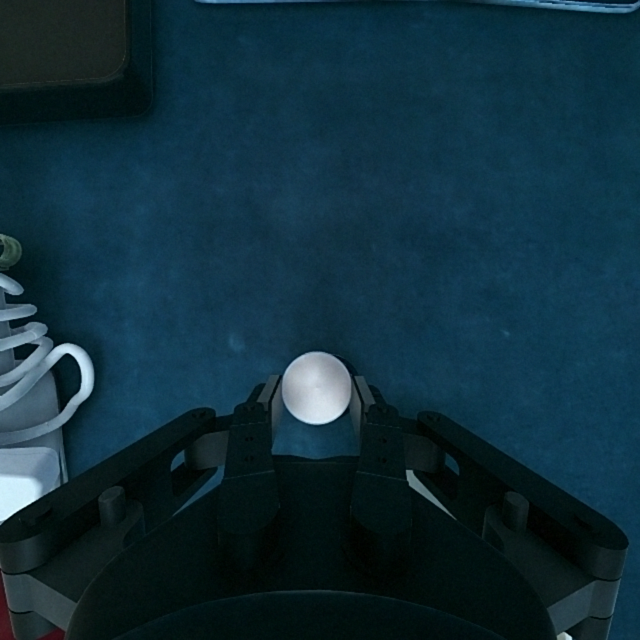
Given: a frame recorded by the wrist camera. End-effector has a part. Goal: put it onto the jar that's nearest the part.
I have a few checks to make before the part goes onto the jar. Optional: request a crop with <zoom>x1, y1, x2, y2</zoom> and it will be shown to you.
<zoom>220, 340, 370, 490</zoom>
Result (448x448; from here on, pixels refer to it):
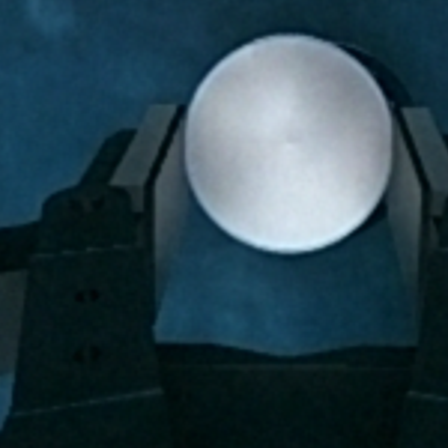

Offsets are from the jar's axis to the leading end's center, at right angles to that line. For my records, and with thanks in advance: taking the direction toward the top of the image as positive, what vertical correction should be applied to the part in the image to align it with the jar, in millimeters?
-4 mm

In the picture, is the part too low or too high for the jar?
It's too high in the picture.

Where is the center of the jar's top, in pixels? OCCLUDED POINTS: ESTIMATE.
(329, 148)

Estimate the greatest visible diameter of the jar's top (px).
179 px

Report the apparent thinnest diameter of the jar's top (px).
173 px

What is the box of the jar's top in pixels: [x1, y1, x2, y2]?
[242, 61, 415, 237]

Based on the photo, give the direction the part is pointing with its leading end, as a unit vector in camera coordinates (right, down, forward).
[-0.01, 0.09, 1.00]

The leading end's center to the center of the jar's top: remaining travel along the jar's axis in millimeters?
Unclear from nearly end-on: roughly 1 to 19 mm. A side view would help.

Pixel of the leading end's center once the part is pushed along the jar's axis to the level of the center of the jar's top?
(289, 131)

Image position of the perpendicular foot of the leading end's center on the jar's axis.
(329, 151)
